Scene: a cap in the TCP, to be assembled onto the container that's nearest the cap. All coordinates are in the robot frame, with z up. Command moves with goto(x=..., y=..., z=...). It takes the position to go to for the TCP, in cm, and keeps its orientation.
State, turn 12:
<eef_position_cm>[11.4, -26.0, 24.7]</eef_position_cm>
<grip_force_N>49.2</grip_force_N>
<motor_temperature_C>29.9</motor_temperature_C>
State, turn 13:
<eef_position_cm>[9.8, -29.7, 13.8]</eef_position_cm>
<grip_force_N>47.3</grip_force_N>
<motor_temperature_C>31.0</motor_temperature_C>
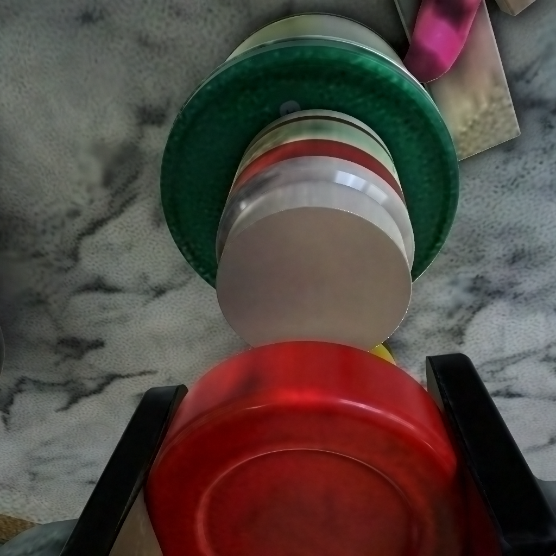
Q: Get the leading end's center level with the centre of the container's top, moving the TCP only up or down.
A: goto(x=9.8, y=-29.7, z=10.4)

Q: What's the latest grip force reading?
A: 47.3 N

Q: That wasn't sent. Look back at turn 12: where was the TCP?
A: [11.4, -26.0, 24.7]
